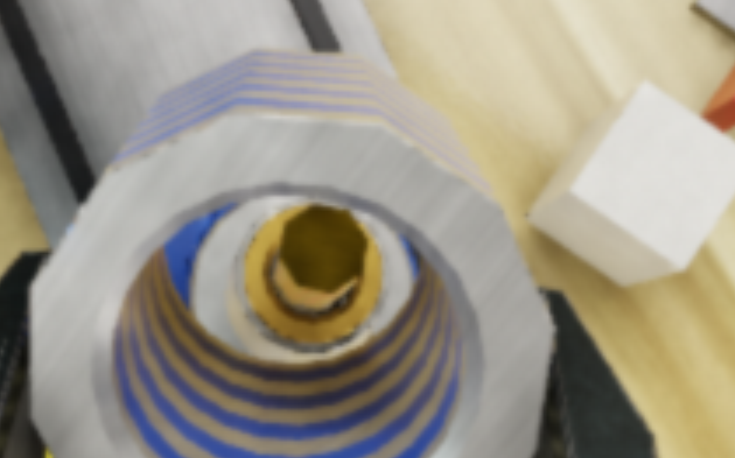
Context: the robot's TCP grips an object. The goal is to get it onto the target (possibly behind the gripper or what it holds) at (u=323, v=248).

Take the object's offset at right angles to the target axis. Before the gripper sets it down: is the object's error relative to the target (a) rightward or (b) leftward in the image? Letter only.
b

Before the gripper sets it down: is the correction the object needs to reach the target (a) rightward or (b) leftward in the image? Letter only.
a

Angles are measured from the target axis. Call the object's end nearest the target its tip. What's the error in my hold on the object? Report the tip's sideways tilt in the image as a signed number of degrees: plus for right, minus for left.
2°

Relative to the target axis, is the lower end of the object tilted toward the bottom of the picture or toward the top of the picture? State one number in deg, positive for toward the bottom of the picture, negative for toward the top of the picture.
-23

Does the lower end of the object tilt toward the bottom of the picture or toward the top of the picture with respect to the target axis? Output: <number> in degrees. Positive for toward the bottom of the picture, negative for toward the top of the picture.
-23
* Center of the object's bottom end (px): [293, 238]
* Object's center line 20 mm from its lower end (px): [291, 289]
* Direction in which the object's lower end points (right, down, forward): [0.01, -0.30, 0.96]

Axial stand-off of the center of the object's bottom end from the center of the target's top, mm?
Hard to tell when looking along the axis: about 7 to 24 mm. A side view would settle it.
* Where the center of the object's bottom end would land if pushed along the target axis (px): [291, 247]
